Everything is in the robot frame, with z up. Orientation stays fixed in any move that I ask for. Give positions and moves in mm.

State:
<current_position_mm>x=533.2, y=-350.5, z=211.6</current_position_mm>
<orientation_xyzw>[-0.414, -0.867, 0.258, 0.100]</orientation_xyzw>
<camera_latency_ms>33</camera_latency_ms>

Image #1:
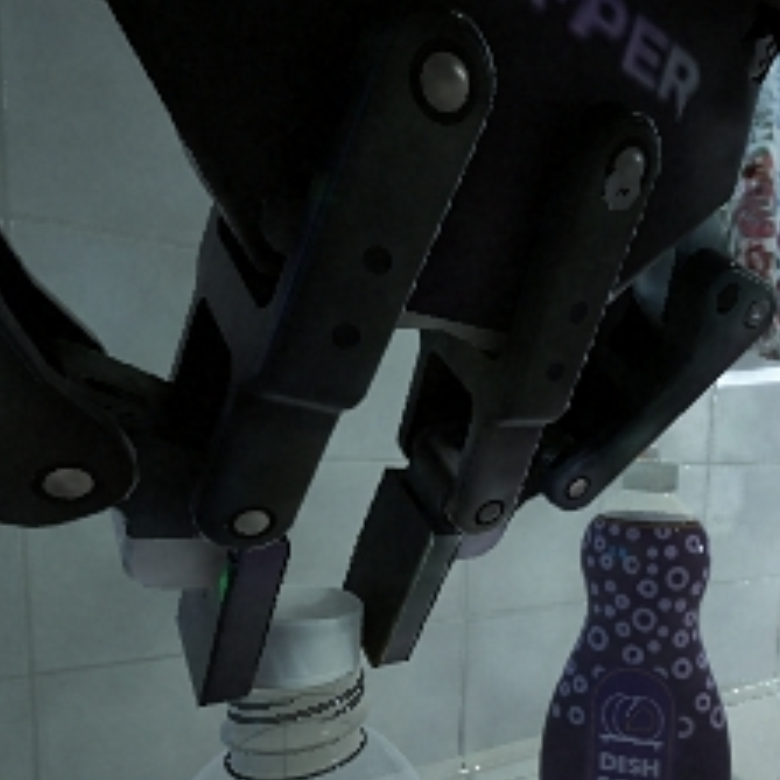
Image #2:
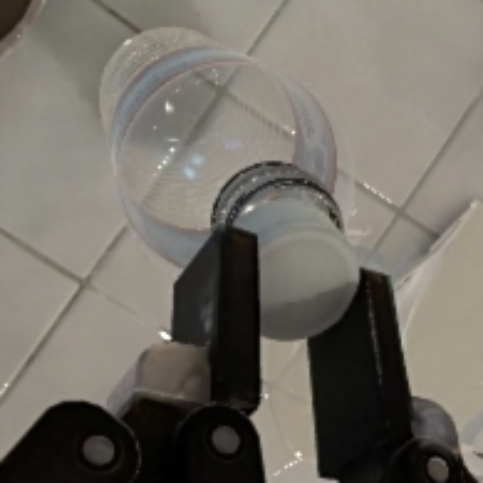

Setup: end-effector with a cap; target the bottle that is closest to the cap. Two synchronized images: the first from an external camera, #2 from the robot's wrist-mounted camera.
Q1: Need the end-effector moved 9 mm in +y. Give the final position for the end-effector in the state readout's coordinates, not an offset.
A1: x=533.2, y=-341.5, z=211.6

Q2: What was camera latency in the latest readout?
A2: 33 ms
